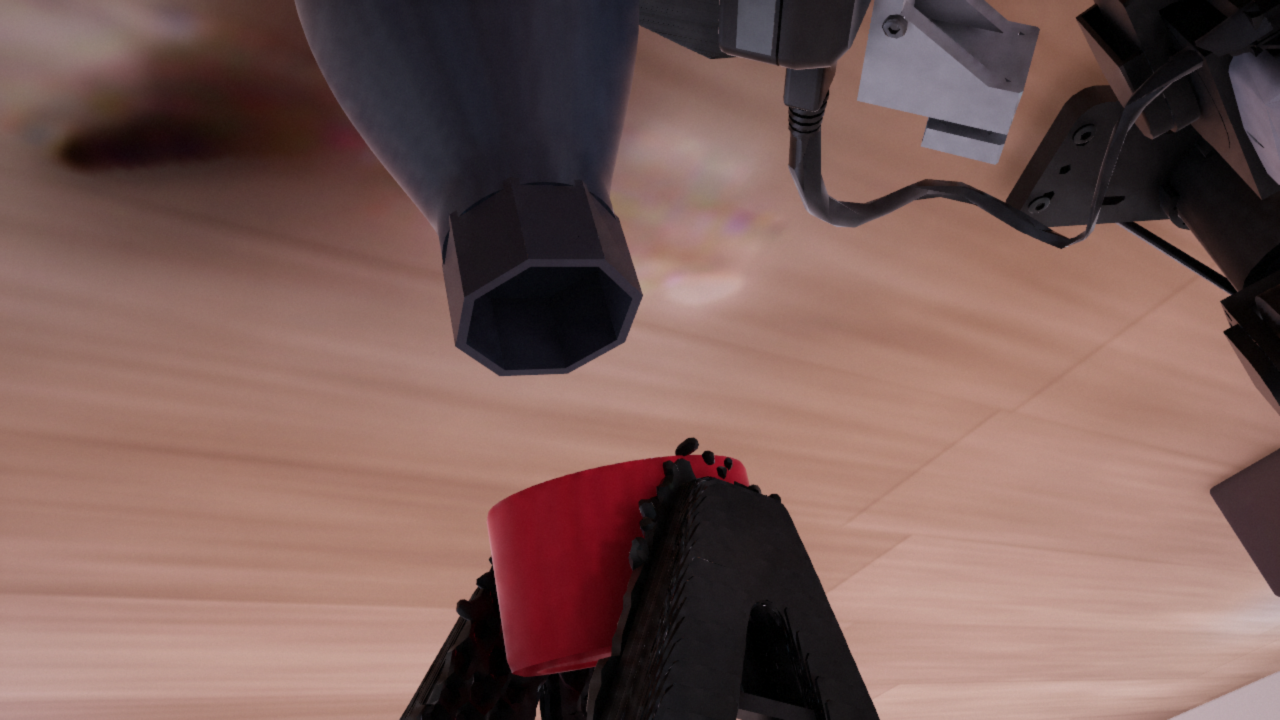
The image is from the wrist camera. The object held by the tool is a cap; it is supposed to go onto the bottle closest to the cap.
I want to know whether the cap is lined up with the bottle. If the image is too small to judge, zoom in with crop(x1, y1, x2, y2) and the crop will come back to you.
crop(330, 110, 880, 660)
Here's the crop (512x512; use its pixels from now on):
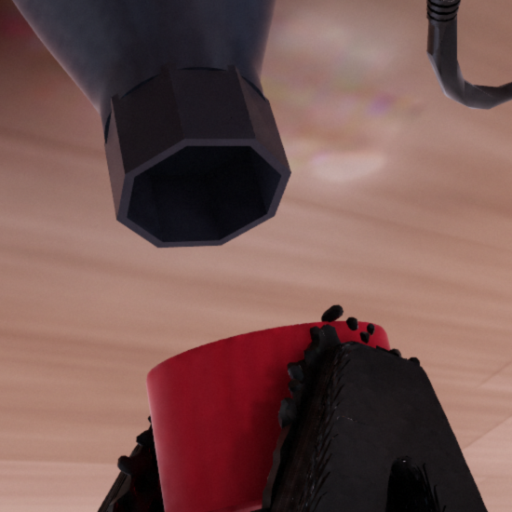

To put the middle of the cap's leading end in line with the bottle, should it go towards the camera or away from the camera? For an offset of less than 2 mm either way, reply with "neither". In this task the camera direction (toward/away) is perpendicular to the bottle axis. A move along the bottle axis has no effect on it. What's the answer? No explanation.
neither

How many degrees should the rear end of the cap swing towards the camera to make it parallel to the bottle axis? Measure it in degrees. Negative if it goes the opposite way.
16

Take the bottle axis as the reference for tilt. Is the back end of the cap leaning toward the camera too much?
No

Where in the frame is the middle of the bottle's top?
(204, 196)

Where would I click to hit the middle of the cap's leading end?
(266, 355)

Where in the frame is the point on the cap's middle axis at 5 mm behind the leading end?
(273, 393)

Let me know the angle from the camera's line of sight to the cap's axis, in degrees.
78°

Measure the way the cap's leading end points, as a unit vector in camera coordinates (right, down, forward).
[-0.19, -0.93, 0.32]

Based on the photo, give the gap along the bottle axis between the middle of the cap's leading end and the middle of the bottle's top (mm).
28.1 mm

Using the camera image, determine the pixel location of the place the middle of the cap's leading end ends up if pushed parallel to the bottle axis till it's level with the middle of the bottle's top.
(225, 193)

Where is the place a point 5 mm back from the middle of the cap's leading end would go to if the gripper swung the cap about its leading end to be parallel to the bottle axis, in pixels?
(275, 389)
